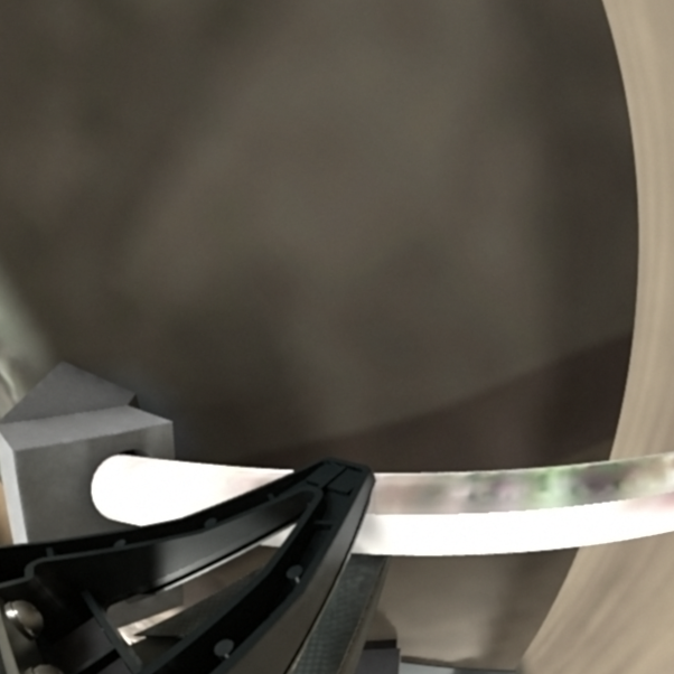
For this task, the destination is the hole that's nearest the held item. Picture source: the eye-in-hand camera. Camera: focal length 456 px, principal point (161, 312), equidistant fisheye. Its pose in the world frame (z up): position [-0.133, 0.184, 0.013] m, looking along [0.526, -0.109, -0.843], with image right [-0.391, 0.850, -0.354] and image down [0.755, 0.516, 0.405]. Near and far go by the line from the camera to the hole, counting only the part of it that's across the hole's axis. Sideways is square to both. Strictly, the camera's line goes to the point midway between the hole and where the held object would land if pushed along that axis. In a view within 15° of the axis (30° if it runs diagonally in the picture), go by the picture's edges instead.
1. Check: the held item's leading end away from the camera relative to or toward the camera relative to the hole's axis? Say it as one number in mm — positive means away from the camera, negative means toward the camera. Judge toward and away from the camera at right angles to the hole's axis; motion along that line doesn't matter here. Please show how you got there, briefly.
Leading end at (119, 487), hole at (131, 483)
Gap along the axis ≈ 3.0 mm
Pushed straight in, it lands at (115, 484)
Its miss has a component of 11.2 px toward the camera
Scale that way ≈ 2.36 px/mm
Offset = 11.2 / 2.36 = 4.7 mm
So: -4.7

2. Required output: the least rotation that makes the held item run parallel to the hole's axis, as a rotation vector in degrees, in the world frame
[7, 13, -3]

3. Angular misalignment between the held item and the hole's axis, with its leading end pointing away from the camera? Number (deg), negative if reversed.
-1

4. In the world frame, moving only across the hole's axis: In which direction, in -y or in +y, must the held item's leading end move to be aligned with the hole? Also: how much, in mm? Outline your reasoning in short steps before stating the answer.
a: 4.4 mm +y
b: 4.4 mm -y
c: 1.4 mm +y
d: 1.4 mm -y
Move down in the image ≈ -3.7 mm, along [0.60, -0.07, 0.79]
Move away from the camera ≈ 4.8 mm, along [0.43, 0.87, -0.25]
y: -3.7 × -0.07 + 4.8 × 0.87 = 4.4 mm
So: a

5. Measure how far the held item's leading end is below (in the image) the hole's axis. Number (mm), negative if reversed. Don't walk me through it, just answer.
3.7

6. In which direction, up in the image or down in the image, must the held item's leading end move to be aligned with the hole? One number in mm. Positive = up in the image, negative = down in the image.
3.7

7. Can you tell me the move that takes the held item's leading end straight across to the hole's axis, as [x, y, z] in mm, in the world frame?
[-0.2, 4.4, -4.2]

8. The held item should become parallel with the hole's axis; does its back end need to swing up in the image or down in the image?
down

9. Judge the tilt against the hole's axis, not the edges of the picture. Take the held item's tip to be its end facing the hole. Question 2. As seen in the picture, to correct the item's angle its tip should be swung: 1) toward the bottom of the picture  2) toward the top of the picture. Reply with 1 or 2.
2

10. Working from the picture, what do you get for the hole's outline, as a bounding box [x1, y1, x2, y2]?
[97, 449, 162, 516]

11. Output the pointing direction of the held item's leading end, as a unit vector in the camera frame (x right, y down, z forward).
[-0.63, 0.21, 0.75]

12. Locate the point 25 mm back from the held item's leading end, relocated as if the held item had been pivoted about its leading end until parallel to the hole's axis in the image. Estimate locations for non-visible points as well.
(152, 511)

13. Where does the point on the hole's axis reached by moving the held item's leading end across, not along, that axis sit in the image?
(134, 485)

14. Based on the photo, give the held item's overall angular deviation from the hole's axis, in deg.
15°
